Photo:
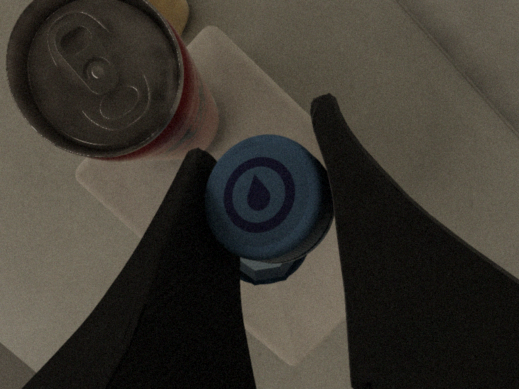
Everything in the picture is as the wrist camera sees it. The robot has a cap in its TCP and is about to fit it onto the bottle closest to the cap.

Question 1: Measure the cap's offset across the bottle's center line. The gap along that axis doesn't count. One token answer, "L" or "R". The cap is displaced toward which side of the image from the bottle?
R
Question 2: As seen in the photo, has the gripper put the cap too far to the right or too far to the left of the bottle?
It has put it too far to the right.
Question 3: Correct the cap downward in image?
Yes
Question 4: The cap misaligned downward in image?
No
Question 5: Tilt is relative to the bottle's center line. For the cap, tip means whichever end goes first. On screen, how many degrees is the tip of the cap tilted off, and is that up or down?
17°, down
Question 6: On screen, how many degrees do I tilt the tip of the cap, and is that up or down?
17°, up
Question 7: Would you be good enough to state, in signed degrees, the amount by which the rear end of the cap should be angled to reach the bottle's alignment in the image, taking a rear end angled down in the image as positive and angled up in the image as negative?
+17°
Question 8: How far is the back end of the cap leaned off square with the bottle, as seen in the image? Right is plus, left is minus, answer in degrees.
-25°
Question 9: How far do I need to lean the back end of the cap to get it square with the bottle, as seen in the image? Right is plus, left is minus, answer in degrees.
25°
